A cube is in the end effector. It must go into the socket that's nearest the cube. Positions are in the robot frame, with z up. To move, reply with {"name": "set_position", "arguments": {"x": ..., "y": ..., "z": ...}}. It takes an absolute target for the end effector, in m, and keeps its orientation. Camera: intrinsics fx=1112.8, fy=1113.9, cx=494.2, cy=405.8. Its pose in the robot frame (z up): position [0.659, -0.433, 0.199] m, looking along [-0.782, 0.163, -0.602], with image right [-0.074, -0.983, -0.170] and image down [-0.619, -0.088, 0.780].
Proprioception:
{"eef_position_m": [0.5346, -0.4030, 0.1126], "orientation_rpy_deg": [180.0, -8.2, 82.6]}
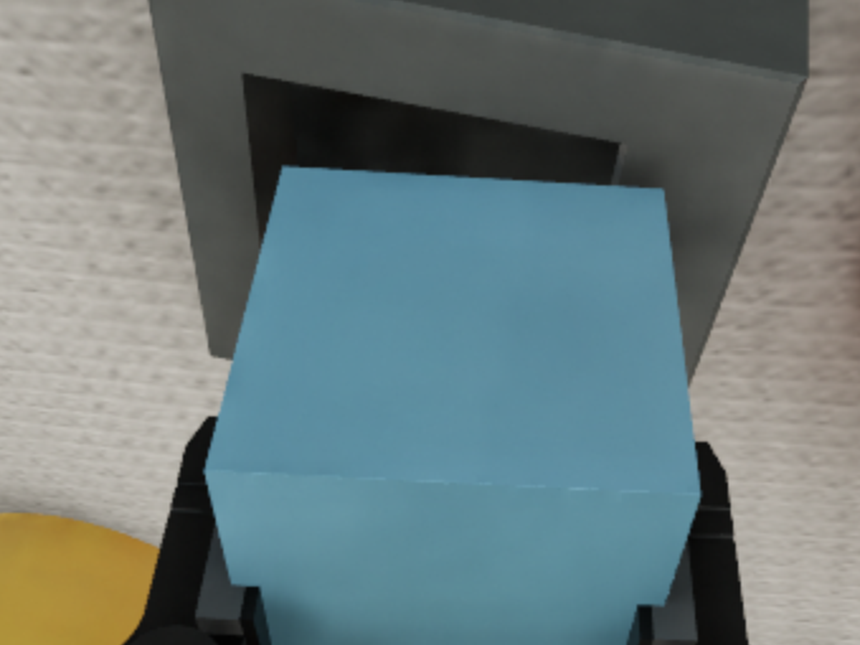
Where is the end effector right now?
[0.5346, -0.4030, 0.1126]
